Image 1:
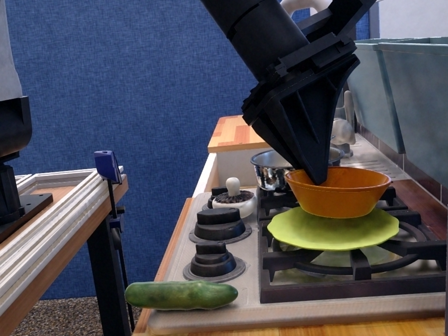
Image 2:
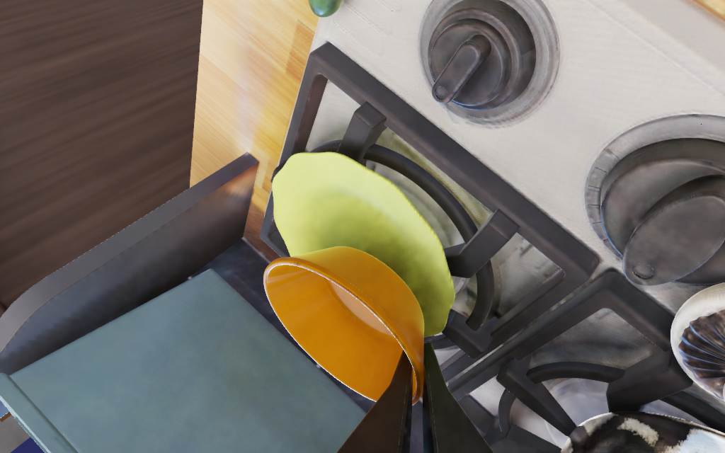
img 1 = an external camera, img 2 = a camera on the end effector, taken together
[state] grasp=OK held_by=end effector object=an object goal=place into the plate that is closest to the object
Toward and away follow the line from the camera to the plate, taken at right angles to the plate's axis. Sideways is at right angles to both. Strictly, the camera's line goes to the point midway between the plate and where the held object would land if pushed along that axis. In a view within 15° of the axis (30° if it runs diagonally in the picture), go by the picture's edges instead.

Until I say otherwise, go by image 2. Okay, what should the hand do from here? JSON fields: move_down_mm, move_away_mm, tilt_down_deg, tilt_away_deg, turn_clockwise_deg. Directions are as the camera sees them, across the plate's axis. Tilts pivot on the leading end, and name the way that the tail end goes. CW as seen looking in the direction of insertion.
{"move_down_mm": -18.2, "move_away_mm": 0.6, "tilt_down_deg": -4, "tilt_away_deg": -6, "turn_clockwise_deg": 0}
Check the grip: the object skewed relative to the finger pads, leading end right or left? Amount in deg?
right, 30°
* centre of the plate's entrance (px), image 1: [337, 225]
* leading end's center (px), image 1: [335, 209]
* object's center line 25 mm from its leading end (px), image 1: [337, 178]
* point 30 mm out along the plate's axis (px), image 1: [335, 186]
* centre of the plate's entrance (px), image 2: [351, 255]
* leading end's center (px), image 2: [373, 292]
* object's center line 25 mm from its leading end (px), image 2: [338, 334]
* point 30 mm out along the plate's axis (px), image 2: [307, 296]
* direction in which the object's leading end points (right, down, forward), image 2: [0.58, -0.61, 0.54]
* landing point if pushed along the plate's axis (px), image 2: [381, 284]
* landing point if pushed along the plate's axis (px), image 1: [336, 216]
